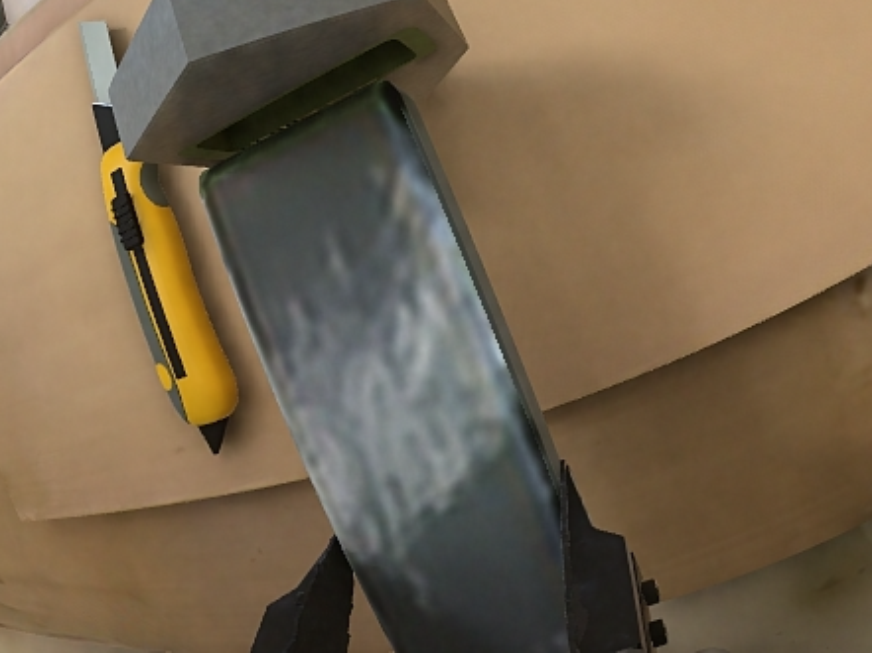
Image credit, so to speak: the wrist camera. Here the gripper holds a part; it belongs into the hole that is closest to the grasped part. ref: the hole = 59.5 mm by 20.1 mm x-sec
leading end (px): (298, 130)
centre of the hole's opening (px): (304, 101)
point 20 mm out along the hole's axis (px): (331, 173)
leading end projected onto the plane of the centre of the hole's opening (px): (291, 111)
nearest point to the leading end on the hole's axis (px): (311, 120)

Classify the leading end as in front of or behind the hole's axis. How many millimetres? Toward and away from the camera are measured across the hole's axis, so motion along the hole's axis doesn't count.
behind, 4.0 mm

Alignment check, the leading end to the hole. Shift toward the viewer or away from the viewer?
toward

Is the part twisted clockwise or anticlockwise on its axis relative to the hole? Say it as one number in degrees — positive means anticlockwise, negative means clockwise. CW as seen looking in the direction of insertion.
-2

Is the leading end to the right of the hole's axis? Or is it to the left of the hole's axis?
left

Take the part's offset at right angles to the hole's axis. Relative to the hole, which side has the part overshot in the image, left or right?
Left
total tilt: 1 degree
